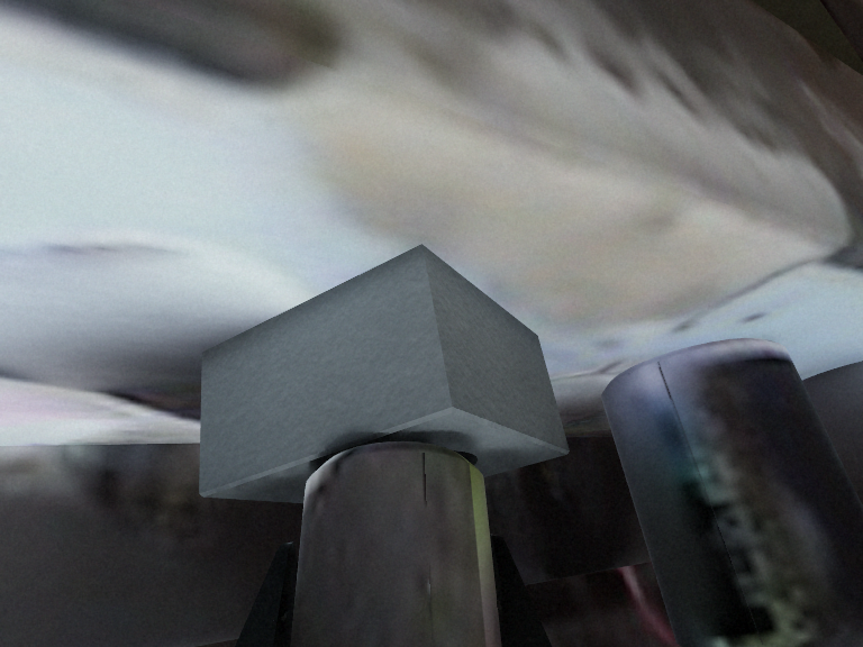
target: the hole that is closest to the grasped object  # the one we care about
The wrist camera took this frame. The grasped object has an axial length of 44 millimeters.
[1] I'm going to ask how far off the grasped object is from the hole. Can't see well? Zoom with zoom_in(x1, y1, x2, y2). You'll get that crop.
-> zoom_in(160, 187, 620, 647)
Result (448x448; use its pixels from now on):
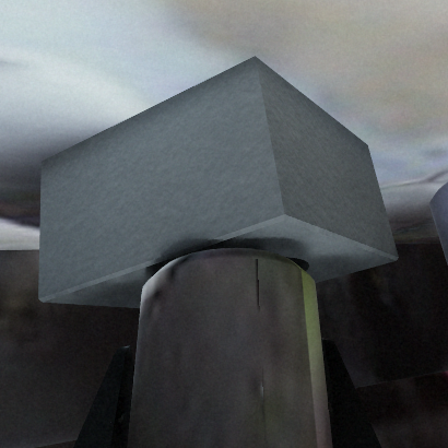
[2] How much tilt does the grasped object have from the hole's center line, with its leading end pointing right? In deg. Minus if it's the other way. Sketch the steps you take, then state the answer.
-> Leading end at [229, 277]
20 mm back along its center line: [228, 423]
If it were straight, that would be at [248, 423]
The difference has a component of 19.0 px left
At about 7.5 px/mm, that's 19.0 / 7.5 = 2.5 mm
Its back end leans asin(2.5 / 20) = 7° that way, so its leading end points right
=> +7
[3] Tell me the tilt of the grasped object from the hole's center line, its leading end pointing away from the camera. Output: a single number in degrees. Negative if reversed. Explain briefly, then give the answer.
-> If it were straight, the grasped object would be seen about 78° from end-on
It's seen about 68° from end-on
Its back end leans 78 - 68 = 10° closer to the camera, so its leading end points farther from the camera
=> +10
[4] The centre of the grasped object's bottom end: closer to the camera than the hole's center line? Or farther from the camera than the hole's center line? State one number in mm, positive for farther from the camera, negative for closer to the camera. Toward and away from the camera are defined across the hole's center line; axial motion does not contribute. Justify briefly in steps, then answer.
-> Leading end at [229, 277], hole at [226, 281]
Gap along the axis ≈ 2.9 mm
Pushed straight in, it lands at [226, 259]
Its miss has a component of 21.8 px closer to the camera
Scale that way ≈ 1.32 px/mm
Offset = 21.8 / 1.32 = 16.5 mm
=> -16.5
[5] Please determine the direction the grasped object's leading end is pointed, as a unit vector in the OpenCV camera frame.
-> [-0.04, -0.80, 0.60]
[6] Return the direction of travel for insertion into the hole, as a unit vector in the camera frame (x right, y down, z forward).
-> [-0.16, -0.88, 0.44]
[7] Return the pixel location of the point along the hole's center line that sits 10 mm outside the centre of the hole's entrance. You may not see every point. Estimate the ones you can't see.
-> [233, 338]
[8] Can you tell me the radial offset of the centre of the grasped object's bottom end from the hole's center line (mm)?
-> 16.5
